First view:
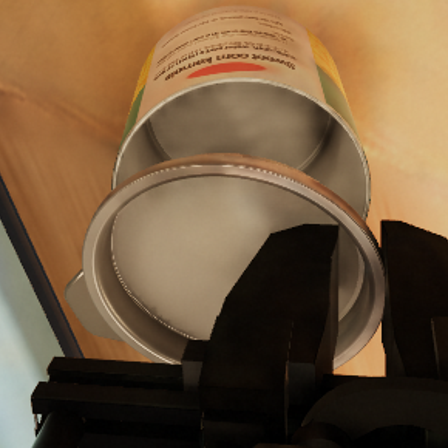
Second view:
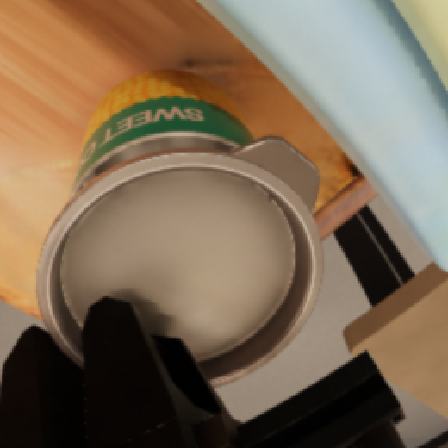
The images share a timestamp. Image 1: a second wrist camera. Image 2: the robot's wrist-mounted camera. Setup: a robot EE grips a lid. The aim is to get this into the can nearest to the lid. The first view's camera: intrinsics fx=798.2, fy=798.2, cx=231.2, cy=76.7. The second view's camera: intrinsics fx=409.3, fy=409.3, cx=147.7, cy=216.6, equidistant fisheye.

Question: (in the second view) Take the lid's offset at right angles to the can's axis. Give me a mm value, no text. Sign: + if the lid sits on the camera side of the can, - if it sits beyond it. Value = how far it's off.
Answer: 3.5

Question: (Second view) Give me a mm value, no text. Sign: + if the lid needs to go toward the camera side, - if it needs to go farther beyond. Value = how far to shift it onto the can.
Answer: -3.5

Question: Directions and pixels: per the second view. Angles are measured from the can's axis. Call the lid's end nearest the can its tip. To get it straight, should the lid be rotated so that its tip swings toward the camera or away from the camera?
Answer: Toward the camera

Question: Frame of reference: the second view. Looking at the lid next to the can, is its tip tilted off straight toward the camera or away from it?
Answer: Its tip is tilted off away from the camera.

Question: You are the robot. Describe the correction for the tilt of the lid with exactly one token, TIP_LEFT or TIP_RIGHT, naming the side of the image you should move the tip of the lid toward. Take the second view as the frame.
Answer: TIP_RIGHT

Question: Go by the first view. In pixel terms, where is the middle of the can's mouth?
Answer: (241, 196)

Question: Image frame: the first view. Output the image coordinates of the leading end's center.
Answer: (236, 255)

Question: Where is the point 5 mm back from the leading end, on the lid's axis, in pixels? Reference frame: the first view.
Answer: (233, 272)

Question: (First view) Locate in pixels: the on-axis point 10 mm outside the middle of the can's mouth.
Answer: (241, 220)

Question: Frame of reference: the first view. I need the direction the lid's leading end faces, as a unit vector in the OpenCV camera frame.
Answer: [0.14, -0.51, 0.85]

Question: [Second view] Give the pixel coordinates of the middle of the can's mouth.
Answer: (177, 235)

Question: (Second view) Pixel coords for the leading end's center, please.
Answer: (180, 275)

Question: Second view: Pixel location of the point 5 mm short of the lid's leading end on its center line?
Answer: (183, 287)

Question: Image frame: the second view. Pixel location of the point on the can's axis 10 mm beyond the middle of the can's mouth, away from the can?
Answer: (180, 261)

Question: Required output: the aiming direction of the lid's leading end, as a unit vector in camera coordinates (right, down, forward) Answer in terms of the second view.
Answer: [-0.06, -0.42, 0.91]

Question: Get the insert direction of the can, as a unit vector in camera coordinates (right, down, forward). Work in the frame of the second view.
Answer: [-0.02, -0.59, 0.81]

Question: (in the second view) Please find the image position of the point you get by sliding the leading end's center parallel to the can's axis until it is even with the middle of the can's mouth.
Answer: (174, 225)

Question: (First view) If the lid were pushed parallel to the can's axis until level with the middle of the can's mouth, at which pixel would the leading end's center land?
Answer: (236, 209)

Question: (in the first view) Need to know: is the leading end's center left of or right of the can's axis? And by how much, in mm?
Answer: Left, 1.2 mm

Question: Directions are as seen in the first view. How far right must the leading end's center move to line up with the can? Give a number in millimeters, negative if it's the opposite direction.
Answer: +1.2

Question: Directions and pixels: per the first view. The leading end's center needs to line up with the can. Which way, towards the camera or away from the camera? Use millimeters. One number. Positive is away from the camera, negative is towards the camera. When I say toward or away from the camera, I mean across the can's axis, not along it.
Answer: -3.3

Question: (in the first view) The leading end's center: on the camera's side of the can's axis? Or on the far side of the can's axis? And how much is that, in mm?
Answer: Far side, 3.3 mm
